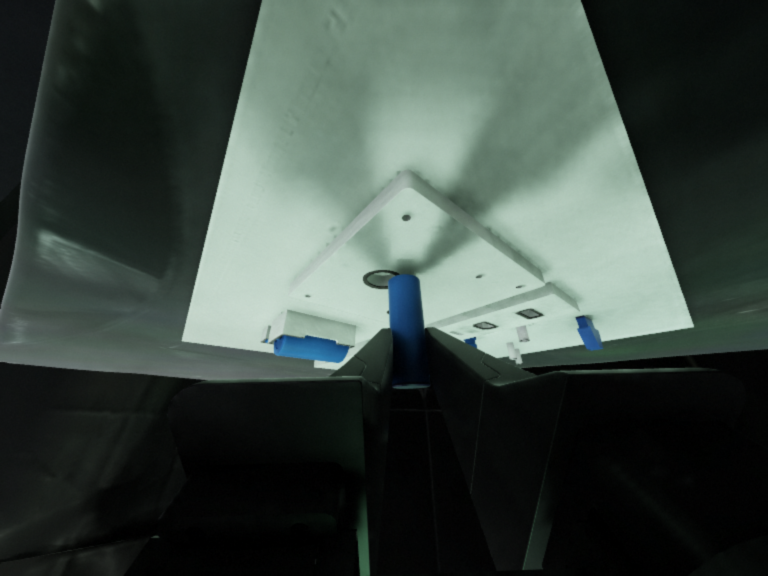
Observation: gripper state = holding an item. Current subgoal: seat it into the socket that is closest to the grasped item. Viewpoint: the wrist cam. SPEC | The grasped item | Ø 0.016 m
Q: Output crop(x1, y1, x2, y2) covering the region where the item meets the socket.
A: crop(300, 220, 500, 420)
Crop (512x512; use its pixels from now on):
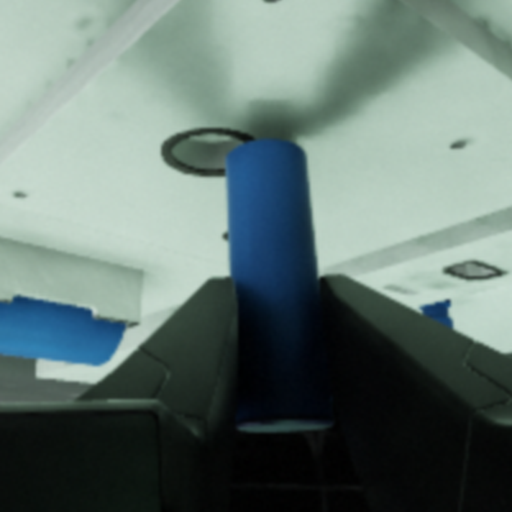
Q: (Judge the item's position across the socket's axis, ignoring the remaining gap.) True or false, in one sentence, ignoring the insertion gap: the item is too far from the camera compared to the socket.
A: False, it is not too far from the camera.
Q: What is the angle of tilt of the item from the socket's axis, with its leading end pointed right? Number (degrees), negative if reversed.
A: -2
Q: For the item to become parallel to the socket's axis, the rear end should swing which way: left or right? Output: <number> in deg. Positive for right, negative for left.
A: -2
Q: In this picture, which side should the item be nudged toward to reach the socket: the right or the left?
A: It should be nudged toward the left.
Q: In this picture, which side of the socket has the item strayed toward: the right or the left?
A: It has strayed toward the right.
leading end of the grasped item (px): [265, 157]
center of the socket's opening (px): [211, 154]
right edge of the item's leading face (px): [306, 155]
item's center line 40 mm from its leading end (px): [280, 368]
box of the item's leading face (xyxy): [225, 137, 306, 175]
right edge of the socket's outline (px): [251, 153]
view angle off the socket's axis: 61°
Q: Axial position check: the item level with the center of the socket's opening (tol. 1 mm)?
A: no
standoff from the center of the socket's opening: 6.1 mm
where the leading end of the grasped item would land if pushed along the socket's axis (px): [264, 130]
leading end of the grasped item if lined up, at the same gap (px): [211, 180]
